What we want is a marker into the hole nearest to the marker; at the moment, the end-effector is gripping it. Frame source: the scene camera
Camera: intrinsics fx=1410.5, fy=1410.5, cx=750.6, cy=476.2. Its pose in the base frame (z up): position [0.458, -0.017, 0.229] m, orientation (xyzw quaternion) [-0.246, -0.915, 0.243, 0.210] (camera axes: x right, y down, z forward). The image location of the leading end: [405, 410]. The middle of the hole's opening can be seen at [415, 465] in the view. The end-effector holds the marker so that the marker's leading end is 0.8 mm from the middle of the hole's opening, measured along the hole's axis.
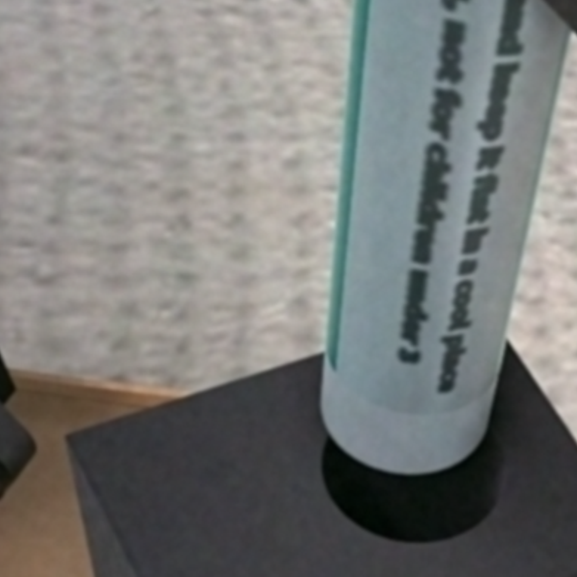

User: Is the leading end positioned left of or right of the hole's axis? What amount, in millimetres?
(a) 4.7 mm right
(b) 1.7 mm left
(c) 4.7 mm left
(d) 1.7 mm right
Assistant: b
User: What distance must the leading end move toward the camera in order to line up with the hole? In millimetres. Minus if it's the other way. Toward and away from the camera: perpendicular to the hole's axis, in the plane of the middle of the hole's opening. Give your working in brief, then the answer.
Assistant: Leading end at [405, 410], hole at [415, 465]
Gap along the axis ≈ 0.8 mm
Pushed straight in, it lands at [404, 415]
Its miss has a component of 48.8 px away from the camera
Scale that way ≈ 8.06 px/mm
Offset = 48.8 / 8.06 = 6.1 mm
Answer: +6.1
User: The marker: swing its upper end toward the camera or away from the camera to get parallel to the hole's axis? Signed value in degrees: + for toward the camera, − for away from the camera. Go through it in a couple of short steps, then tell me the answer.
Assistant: Leading end at [405, 410]
30 mm back along its center line: [437, 194]
If it were straight, that would be at [430, 205]
The difference has a component of 12.4 px away from the camera
At about 8.43 px/mm, that's 12.4 / 8.43 = 1.5 mm
Its upper end leans asin(1.5 / 30) = 3° that way, so its leading end points toward the camera
Answer: +3
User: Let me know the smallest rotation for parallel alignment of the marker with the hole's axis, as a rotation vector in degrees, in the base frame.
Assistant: [-2, 2, 0]
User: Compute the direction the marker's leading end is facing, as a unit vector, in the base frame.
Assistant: [0.04, 0.03, -1.00]
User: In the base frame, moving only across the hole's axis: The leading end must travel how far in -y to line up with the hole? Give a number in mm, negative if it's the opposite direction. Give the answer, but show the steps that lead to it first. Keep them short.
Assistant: Move right ≈ 1.7 mm, along [-0.84, 0.55, 0.00]
Move away from the camera ≈ -6.1 mm, along [-0.55, -0.84, 0.00]
y: 1.7 × 0.55 + -6.1 × -0.84 = 6.1 mm
Answer: -6.1
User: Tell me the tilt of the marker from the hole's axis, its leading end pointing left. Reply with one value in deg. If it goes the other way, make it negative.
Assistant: +1
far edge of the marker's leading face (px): [413, 350]
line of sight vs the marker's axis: 39 deg
